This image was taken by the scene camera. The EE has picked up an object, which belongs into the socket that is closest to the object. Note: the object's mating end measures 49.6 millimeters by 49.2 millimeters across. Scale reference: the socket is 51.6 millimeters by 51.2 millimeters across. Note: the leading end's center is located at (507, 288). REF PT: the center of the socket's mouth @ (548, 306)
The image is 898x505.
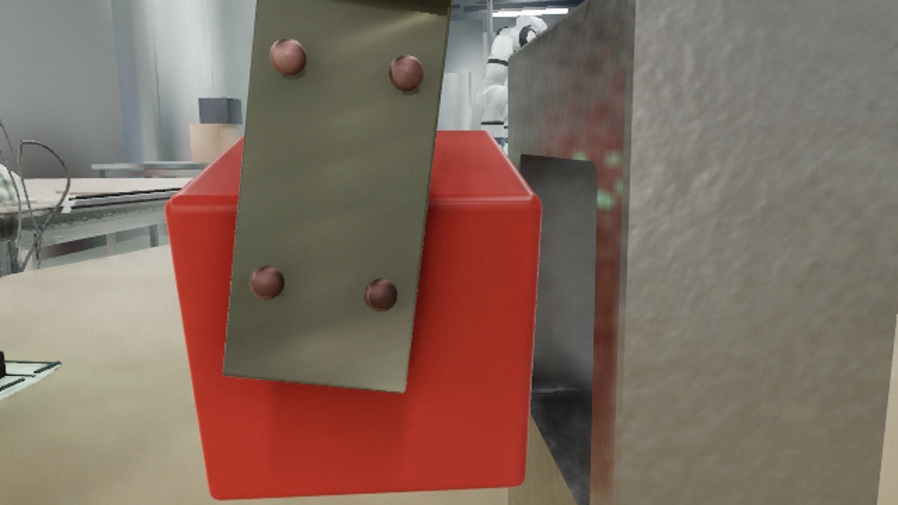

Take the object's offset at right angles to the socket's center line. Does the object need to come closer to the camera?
Yes.

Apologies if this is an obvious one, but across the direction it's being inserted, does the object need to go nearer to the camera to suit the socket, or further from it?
nearer

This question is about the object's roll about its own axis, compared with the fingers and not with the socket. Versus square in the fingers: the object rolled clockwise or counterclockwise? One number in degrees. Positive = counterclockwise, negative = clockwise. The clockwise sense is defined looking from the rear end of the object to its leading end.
-13

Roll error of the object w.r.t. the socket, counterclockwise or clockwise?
Clockwise

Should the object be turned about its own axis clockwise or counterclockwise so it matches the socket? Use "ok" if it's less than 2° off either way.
Counterclockwise

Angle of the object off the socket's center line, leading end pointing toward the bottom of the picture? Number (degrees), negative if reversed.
0

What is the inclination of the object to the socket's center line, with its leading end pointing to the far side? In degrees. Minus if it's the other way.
0

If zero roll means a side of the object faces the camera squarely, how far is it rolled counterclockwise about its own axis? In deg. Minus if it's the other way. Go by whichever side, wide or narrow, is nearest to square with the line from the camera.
-25
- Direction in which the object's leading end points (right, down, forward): [1.00, -0.02, 0.08]
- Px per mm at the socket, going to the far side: 1.3

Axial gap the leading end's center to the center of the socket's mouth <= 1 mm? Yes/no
No
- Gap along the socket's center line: 6.0 mm
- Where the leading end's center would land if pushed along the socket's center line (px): (539, 287)
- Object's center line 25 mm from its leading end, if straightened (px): (369, 293)
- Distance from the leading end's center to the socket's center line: 6.6 mm
